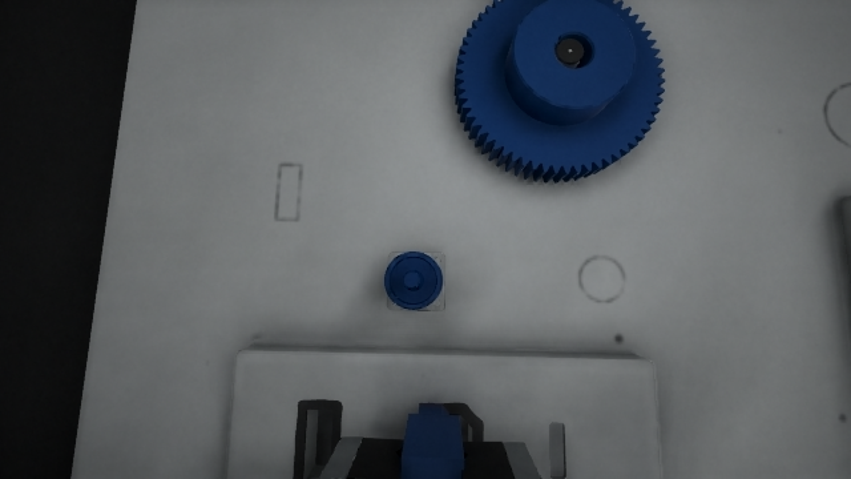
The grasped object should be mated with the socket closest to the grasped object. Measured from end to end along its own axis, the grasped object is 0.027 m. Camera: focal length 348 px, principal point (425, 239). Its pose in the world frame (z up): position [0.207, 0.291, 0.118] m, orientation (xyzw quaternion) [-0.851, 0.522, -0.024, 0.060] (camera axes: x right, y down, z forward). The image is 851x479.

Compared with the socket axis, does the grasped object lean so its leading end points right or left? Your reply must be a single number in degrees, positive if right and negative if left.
1
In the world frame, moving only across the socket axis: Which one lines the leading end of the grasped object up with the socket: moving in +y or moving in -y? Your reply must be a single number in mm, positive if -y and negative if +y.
6.8
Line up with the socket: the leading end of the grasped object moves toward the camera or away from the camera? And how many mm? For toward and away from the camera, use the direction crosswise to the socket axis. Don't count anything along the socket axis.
4.6 mm away
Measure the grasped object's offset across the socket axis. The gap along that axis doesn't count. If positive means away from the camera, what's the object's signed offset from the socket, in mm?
-4.6 mm
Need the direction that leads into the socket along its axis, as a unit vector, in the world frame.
[0.00, 0.00, -1.00]
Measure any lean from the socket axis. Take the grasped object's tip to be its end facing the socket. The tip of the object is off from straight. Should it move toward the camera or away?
away
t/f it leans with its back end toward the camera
false
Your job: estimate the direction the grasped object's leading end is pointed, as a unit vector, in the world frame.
[0.12, 0.04, -0.99]
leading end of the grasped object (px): (433, 434)
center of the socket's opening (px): (454, 450)
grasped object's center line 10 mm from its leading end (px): (432, 458)
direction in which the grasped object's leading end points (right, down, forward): [0.04, 0.00, 1.00]
